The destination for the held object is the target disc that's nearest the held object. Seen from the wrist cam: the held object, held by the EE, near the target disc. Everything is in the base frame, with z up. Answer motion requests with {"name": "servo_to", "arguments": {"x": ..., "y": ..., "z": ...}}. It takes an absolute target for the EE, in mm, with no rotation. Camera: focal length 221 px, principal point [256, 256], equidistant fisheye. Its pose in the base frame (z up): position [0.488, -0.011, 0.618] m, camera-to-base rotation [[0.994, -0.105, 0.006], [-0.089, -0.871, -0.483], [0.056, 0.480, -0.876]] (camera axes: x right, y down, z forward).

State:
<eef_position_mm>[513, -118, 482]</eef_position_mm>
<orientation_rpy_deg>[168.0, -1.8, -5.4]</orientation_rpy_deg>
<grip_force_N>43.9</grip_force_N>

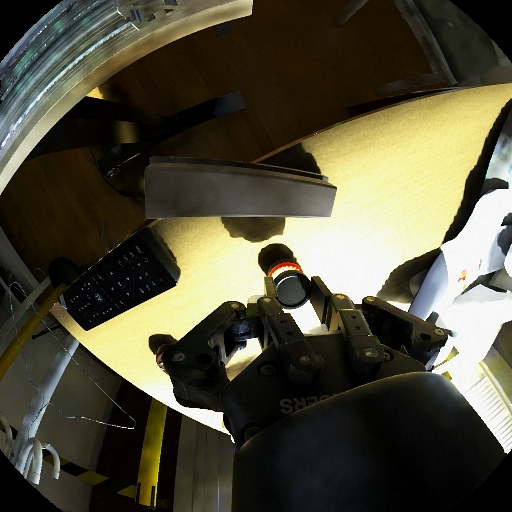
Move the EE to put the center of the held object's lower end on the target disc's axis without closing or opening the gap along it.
{"name": "servo_to", "arguments": {"x": 513, "y": -124, "z": 482}}
